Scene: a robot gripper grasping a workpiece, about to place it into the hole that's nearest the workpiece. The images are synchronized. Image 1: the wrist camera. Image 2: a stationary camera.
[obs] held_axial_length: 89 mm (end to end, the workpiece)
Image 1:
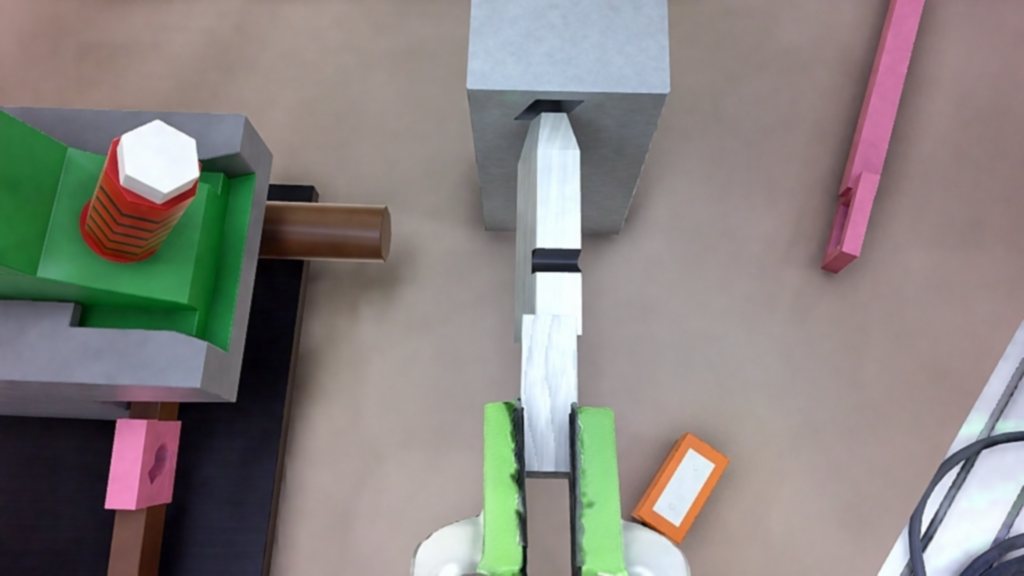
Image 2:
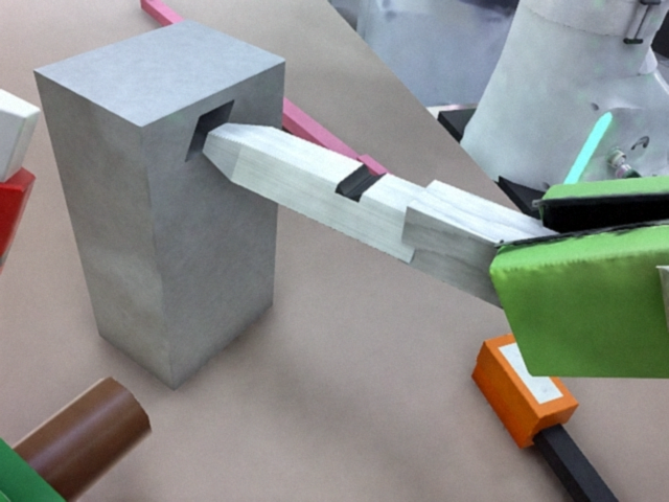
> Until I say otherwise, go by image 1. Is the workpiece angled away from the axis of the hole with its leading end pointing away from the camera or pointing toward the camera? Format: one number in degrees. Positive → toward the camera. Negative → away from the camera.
-3
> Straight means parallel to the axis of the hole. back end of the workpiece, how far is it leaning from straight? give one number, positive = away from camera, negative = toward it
-3°
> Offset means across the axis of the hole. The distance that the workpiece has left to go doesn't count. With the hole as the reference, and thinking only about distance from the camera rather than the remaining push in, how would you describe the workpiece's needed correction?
Closer to the camera
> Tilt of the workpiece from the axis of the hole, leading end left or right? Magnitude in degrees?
1° left
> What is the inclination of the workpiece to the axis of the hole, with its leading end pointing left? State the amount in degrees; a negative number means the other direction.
1
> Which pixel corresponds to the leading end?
(548,116)
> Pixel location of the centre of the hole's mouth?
(548,110)
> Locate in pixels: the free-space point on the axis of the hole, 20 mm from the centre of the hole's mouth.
(546,182)
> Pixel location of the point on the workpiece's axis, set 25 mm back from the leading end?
(548,205)
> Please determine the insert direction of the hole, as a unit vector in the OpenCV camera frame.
[0.03, -0.96, 0.29]
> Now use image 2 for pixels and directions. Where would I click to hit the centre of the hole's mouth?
(210,130)
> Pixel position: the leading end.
(213,137)
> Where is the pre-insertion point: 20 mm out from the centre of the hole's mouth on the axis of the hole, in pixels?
(274,162)
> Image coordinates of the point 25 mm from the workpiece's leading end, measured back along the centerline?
(295,172)
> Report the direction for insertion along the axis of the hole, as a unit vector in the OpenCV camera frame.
[-0.81, -0.45, 0.37]
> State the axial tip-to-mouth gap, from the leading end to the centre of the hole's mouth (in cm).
0.09
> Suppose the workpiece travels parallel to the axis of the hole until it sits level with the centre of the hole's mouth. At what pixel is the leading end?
(210,135)
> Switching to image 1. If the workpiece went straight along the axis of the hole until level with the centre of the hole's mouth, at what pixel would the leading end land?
(548,113)
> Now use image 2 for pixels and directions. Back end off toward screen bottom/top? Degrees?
Toward screen top, 3°
